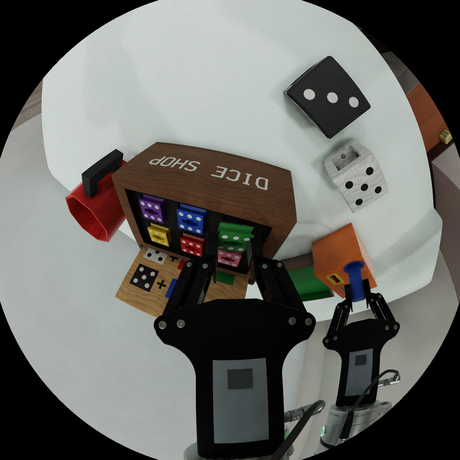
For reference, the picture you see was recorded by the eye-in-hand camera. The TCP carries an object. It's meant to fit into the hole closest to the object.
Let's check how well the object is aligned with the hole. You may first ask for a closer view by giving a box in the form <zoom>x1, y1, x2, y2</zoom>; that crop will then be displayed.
<zoom>180, 170, 280, 270</zoom>
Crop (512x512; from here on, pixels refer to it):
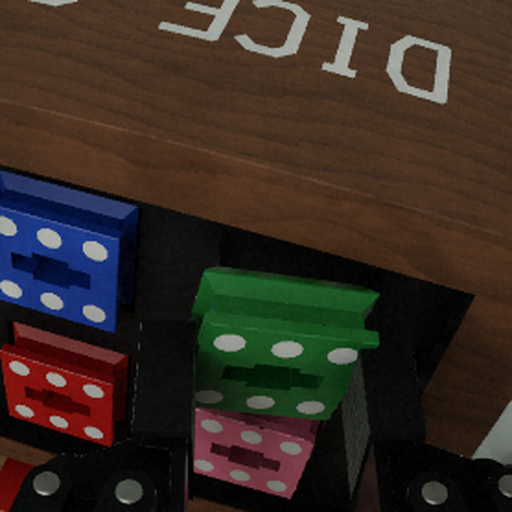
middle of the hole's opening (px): (288, 306)
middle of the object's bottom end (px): (272, 316)
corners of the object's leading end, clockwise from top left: (209, 259), (371, 281), (324, 362), (182, 346)
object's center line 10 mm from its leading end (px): (272, 371)
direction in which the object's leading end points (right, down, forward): [0.00, -0.83, 0.56]
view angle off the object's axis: 57°

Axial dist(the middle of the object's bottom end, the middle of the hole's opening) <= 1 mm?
no
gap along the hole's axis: 13 mm
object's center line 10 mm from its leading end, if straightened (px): (257, 365)
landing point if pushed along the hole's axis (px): (288, 259)

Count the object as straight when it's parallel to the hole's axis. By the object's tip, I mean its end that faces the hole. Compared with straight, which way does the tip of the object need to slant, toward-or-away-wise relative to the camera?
Away from the camera

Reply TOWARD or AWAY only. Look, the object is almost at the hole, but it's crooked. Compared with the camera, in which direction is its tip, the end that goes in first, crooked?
TOWARD

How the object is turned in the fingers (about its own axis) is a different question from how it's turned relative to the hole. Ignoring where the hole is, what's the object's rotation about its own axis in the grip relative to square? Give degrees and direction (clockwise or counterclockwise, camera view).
10° clockwise

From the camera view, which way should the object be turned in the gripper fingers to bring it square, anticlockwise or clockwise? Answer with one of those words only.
anticlockwise

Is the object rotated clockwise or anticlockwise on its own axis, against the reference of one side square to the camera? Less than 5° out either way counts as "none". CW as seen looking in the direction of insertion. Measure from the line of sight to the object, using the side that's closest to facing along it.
clockwise

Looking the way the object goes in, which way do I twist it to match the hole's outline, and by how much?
Counterclockwise, 5°

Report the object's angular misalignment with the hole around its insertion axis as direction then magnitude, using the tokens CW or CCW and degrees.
CW 5

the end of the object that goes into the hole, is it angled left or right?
left

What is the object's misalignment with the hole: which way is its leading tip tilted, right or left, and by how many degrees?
Left, 14 degrees

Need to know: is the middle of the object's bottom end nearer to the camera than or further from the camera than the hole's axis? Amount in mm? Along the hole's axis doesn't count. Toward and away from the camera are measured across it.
nearer, 11 mm

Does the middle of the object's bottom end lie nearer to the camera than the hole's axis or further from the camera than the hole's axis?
nearer
